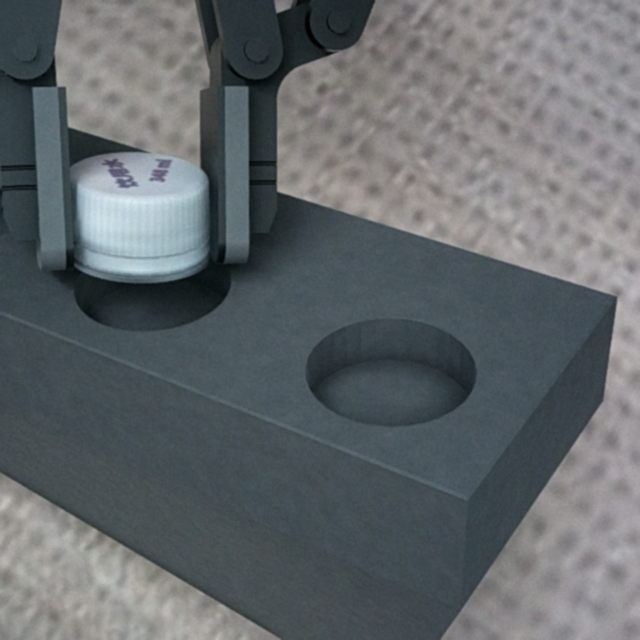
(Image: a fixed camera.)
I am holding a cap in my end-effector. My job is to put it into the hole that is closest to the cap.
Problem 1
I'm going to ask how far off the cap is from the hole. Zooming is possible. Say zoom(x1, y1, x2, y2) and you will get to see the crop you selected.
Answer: zoom(0, 140, 300, 440)
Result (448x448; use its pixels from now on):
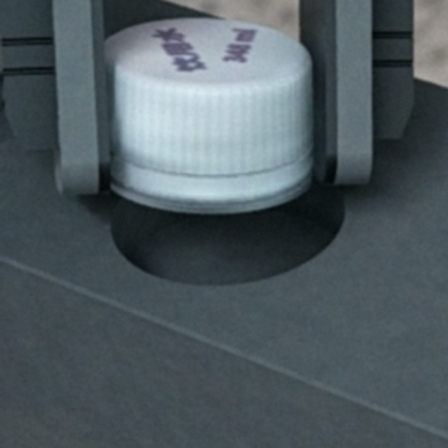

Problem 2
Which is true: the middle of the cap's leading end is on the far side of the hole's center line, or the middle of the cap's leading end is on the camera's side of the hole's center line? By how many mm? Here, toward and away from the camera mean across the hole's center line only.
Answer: far side, 1.6 mm

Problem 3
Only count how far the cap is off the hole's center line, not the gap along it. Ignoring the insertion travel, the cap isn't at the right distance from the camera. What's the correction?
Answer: Bring it closer to the camera.

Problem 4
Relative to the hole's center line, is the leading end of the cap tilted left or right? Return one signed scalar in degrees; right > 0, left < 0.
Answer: -7.2

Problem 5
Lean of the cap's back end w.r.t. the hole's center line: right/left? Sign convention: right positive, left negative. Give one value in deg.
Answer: 7.2

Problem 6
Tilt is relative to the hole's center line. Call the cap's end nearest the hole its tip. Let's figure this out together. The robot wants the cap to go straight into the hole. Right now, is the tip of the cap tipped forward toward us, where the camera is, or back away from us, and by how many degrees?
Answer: Forward toward us, 10.6 degrees.

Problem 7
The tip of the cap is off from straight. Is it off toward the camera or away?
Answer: toward

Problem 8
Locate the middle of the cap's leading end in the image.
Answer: [208, 171]

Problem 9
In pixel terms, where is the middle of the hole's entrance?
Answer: [228, 214]

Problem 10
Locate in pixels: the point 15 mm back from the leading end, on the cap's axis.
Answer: [209, 74]

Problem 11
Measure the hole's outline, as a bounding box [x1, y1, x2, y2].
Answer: [110, 150, 344, 285]

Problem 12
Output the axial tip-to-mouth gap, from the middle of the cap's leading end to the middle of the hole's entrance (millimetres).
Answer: 7.0 mm

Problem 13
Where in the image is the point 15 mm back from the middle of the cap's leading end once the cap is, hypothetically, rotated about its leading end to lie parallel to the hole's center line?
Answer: [197, 83]

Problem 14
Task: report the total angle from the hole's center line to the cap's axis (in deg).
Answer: 12.8°
